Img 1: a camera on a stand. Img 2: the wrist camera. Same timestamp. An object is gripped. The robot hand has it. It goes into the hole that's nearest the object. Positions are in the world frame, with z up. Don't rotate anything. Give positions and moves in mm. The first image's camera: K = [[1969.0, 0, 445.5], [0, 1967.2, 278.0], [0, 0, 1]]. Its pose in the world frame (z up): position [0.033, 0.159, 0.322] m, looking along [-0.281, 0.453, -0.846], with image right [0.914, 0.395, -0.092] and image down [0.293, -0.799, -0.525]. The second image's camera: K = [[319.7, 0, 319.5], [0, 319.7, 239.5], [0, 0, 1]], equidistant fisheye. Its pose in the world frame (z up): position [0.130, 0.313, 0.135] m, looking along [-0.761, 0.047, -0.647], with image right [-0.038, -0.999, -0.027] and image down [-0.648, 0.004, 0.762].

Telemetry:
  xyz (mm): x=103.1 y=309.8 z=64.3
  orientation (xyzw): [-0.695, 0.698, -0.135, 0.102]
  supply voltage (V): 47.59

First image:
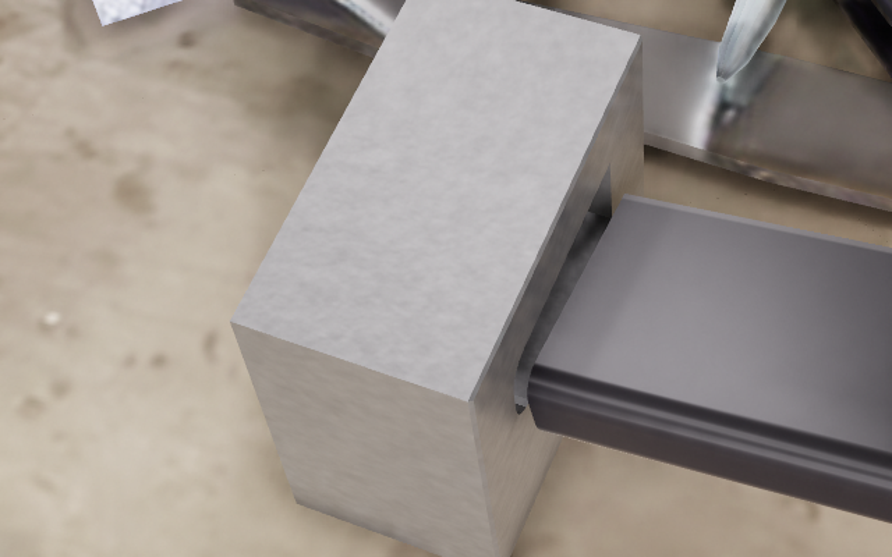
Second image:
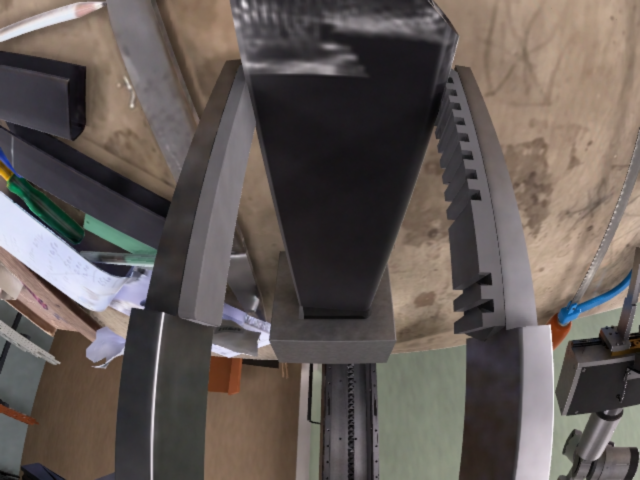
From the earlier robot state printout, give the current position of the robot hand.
x=103.1 y=309.8 z=64.3
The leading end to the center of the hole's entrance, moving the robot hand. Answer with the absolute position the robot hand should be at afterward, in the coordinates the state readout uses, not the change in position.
x=99.7 y=310.1 z=69.3
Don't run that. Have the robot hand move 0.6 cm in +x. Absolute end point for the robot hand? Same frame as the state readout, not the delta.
x=109.1 y=309.8 z=64.3
